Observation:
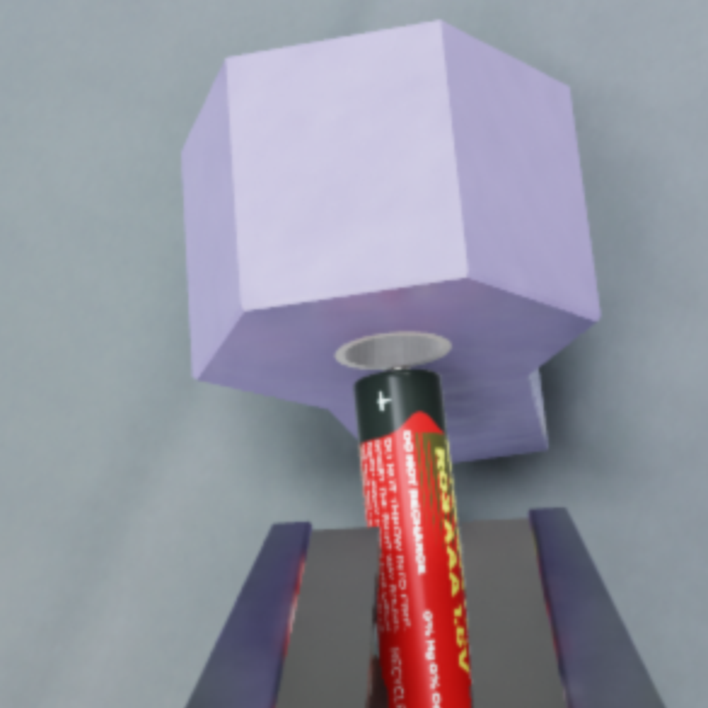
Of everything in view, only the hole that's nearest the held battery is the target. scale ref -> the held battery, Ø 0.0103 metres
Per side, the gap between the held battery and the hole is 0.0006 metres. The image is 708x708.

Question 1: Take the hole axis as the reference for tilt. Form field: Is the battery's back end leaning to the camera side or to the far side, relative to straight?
The back end leans 5° to the far side.

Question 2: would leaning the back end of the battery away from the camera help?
no
